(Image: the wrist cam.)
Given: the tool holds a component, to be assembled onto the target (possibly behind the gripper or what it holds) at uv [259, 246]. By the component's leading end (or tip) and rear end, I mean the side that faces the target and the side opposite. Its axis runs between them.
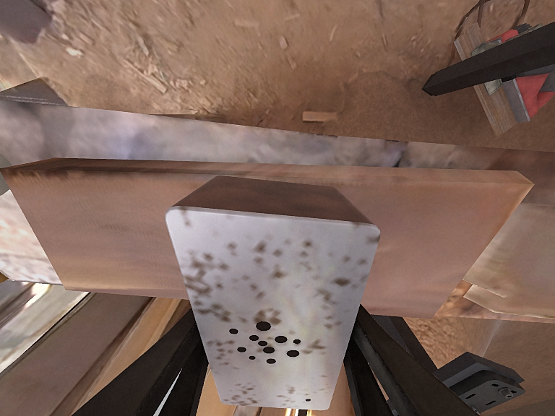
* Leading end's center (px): (276, 279)
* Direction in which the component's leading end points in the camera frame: [0.00, -0.41, 0.91]
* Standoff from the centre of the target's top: 35 mm
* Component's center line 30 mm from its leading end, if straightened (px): (275, 331)
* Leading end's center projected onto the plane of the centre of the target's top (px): (277, 245)
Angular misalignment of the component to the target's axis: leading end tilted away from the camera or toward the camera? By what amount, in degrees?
Toward, 1.3 degrees
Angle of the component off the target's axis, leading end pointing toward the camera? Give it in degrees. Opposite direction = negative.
1.3
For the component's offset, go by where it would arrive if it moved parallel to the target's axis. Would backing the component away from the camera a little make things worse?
No
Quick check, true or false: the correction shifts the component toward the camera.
False
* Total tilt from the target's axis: 1.5 degrees
